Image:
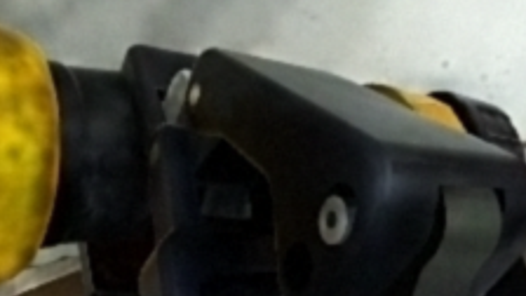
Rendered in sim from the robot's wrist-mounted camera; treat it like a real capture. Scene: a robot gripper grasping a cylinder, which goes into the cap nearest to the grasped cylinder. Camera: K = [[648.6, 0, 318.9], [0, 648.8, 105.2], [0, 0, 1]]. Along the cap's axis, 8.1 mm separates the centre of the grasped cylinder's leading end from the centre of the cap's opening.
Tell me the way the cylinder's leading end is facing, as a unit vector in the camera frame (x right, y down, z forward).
[0.75, 0.06, 0.65]

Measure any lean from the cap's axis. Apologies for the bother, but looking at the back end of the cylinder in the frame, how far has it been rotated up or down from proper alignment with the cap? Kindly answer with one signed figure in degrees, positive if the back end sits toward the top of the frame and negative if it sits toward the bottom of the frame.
-4°

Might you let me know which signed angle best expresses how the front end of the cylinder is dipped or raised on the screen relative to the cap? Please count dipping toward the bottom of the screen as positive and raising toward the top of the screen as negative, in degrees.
-4°

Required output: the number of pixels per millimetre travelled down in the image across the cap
2.7

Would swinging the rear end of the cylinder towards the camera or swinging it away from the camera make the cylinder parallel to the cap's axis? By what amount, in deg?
away, 12°

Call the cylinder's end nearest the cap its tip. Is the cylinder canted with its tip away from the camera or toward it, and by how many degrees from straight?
Tip away from the camera, 12°

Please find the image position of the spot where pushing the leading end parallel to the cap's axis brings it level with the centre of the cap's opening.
(435,160)

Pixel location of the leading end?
(418,158)

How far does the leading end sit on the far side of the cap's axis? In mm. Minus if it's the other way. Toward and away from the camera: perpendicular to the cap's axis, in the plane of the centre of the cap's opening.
-2

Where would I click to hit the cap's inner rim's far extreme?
(394,155)

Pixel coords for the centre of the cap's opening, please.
(431,160)
